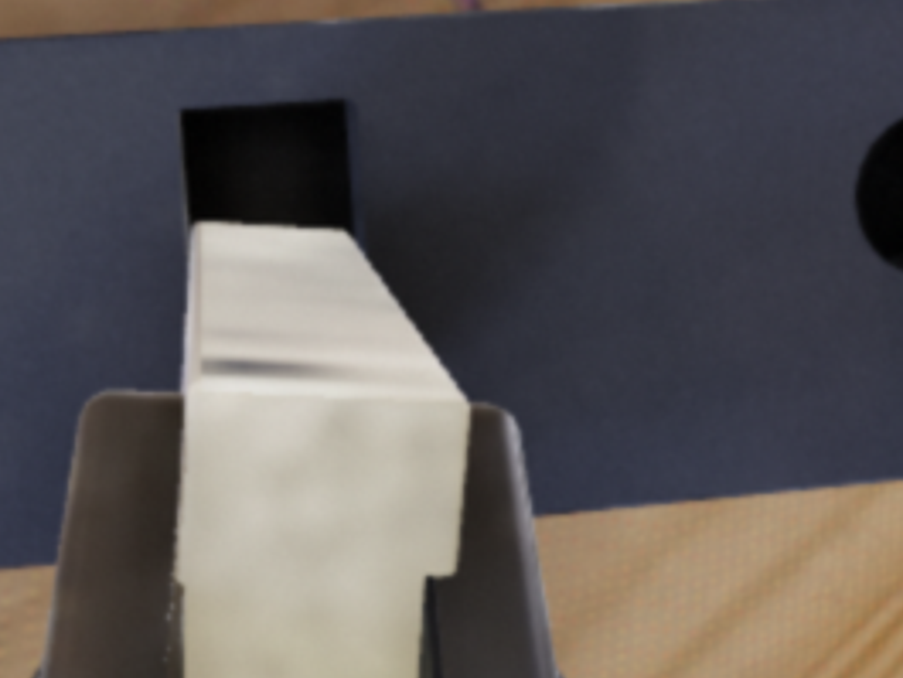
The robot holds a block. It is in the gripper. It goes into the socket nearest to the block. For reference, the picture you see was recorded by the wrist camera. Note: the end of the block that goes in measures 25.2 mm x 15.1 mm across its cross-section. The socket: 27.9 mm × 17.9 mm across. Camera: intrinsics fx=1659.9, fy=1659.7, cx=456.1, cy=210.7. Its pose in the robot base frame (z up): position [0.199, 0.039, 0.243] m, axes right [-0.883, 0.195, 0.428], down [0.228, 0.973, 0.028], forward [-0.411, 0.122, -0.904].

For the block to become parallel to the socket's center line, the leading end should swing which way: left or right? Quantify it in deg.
right, 1°
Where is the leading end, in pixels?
[262, 352]
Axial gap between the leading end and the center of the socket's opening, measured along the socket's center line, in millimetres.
Can't tell exactly when looking along the axis: probably 0 to 16 mm. A look from the side would settle it.
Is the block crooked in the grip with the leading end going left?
yes
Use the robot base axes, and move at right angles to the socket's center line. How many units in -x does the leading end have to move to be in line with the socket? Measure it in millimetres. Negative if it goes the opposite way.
+3
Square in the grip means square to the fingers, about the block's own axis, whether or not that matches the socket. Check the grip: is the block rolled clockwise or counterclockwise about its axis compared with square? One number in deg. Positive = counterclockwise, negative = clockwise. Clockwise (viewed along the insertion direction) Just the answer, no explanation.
-1
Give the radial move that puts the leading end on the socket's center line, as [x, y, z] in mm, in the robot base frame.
[-3.4, -9.6, 1.1]
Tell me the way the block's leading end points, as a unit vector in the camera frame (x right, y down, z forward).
[-0.16, -0.12, 0.98]
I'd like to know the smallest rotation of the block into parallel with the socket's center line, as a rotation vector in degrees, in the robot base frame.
[1, 0, 0]
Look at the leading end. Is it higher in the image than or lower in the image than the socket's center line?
lower
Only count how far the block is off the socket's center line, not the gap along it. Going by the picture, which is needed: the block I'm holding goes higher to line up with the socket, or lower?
higher
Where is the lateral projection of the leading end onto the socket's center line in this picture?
[278, 248]
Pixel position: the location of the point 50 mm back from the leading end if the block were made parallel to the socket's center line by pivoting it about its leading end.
[282, 483]
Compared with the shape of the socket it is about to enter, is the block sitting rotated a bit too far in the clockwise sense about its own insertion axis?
Yes
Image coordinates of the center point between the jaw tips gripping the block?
[298, 516]
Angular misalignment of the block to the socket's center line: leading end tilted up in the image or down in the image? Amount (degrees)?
up, 1°
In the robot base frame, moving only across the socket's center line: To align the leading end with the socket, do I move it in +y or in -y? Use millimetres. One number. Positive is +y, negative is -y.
-10
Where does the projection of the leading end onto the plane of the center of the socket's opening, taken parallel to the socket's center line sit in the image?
[261, 343]
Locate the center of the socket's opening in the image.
[276, 243]
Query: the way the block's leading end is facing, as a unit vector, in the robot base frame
[-0.29, -0.03, -0.96]
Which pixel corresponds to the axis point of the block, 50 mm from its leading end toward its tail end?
[292, 500]
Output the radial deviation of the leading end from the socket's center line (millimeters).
10 mm
